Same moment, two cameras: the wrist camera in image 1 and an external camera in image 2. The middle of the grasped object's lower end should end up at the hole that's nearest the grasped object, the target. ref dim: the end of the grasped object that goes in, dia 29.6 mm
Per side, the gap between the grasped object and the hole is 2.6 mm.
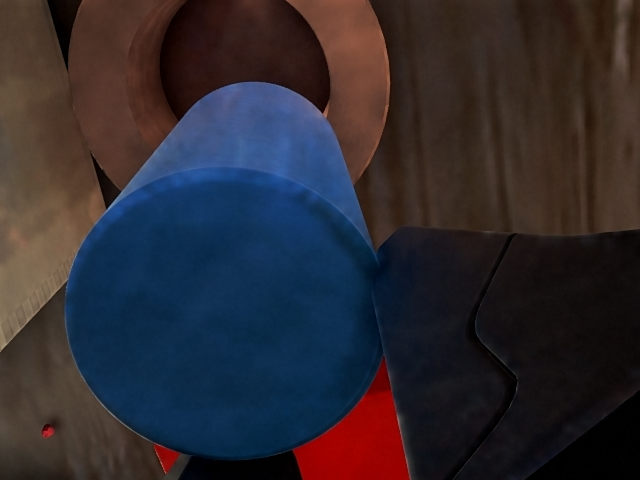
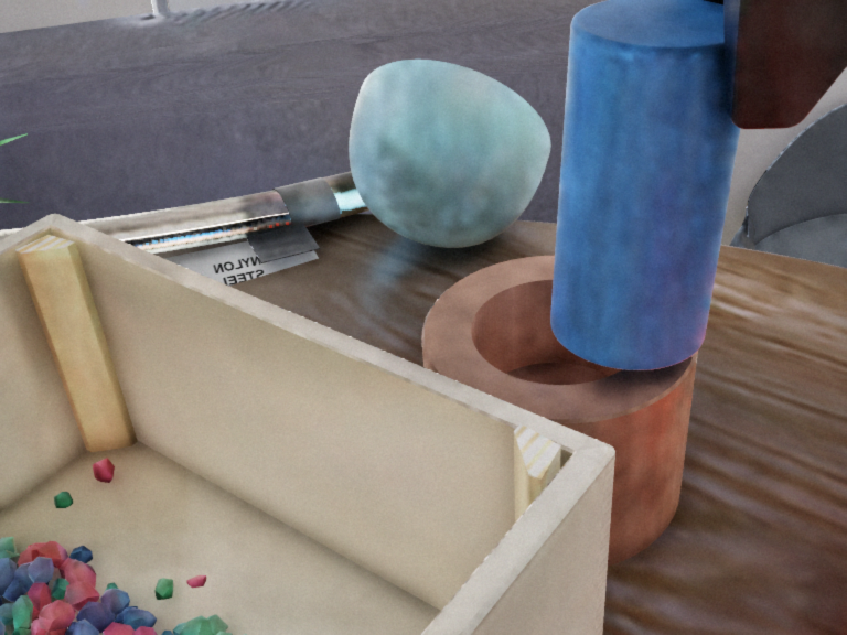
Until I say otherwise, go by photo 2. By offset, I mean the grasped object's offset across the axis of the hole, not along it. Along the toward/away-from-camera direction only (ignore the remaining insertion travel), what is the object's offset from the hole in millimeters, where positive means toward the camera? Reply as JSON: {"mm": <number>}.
{"mm": 3.8}
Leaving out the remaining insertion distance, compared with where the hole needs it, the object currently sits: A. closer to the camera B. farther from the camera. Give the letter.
A
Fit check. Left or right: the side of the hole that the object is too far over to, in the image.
Right
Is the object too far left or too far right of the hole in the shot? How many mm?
Right, 13.3 mm
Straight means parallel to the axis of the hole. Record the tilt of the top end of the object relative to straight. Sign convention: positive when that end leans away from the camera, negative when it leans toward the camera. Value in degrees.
4.1°
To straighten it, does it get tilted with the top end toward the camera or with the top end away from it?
Top toward
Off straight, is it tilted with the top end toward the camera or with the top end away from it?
Top away
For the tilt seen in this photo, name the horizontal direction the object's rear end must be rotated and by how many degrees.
Left, 2.0°
